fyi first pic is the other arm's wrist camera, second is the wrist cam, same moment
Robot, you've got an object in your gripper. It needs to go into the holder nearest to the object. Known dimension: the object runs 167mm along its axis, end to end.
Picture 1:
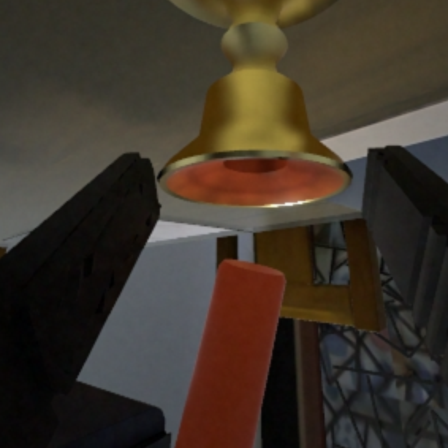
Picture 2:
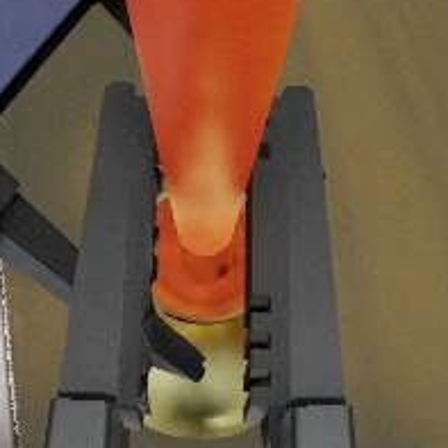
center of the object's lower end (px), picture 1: [253, 266]
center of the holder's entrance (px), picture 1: [256, 188]
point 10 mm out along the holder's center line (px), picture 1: [256, 244]
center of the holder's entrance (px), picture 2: [205, 249]
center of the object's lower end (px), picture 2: [205, 229]
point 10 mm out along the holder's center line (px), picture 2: [206, 233]
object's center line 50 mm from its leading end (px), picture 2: [206, 195]
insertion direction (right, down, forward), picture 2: [0.01, 0.58, 0.81]
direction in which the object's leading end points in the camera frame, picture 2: [0.03, 0.34, 0.94]
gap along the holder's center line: 14 mm
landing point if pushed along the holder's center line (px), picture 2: [204, 251]
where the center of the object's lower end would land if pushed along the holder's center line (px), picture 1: [253, 188]
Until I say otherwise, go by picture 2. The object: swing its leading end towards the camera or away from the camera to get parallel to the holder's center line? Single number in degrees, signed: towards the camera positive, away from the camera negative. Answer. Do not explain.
15.9
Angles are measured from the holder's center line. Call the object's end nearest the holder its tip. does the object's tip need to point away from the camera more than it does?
no
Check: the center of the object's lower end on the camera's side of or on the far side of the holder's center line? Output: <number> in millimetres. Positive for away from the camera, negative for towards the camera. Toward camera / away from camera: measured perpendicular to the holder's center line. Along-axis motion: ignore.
0
